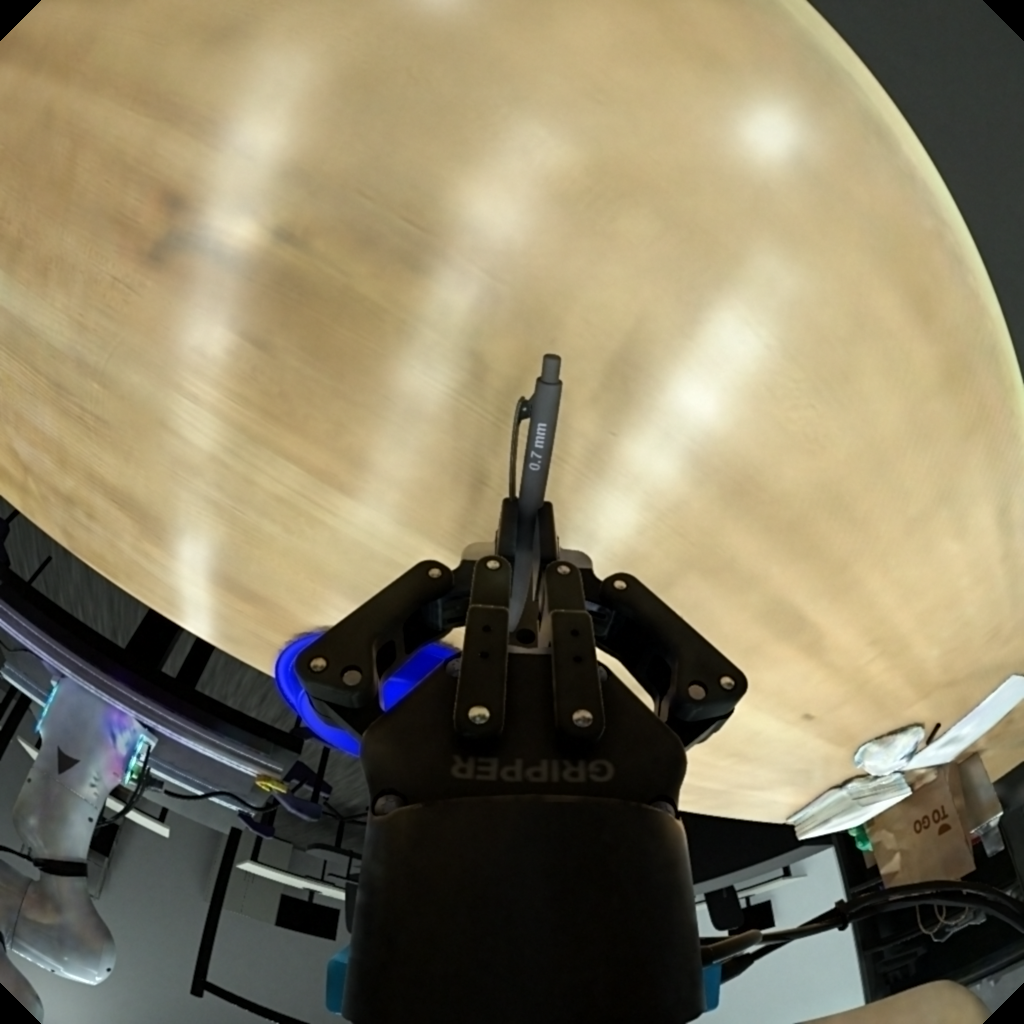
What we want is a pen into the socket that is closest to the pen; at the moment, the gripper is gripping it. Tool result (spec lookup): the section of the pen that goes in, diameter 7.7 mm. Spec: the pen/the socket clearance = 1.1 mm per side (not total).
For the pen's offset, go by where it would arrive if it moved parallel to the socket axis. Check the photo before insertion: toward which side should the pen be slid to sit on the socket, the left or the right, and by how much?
The right, 8 mm

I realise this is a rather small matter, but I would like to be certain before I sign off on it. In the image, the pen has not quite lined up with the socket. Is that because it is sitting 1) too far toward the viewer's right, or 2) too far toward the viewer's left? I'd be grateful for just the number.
2

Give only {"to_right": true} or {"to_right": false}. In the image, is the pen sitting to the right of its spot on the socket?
{"to_right": false}

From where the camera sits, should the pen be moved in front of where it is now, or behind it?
in front

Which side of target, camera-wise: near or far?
Far.
